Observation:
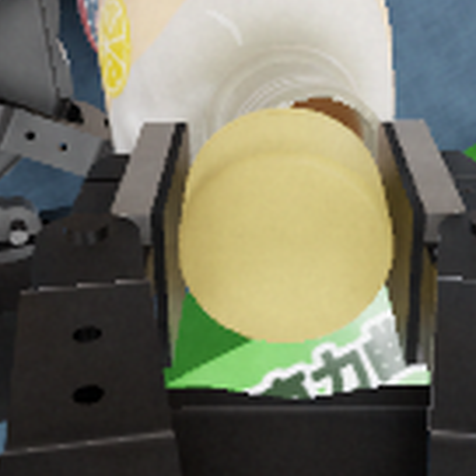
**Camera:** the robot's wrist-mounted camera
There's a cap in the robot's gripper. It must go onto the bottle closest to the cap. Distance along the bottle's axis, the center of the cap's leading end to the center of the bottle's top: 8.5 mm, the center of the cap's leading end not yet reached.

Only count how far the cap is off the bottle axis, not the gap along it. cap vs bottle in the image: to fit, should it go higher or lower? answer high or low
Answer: high

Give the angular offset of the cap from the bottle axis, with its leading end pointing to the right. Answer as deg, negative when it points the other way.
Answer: 13

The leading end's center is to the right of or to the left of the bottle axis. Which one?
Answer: left

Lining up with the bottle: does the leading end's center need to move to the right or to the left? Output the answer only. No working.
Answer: right

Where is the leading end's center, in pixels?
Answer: (283, 199)

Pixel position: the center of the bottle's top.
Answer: (315, 165)

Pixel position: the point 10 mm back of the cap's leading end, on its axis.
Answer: (284, 227)

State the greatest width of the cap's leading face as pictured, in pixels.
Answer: 197

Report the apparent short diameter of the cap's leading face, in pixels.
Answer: 179

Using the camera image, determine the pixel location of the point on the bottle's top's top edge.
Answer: (316, 88)

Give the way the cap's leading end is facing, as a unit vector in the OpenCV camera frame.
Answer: [0.00, -0.40, 0.92]

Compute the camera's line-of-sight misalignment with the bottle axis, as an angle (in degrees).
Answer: 25

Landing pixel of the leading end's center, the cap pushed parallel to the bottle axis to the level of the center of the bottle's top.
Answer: (271, 180)

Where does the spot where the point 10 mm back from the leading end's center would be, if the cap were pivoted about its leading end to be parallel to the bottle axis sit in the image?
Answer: (299, 224)
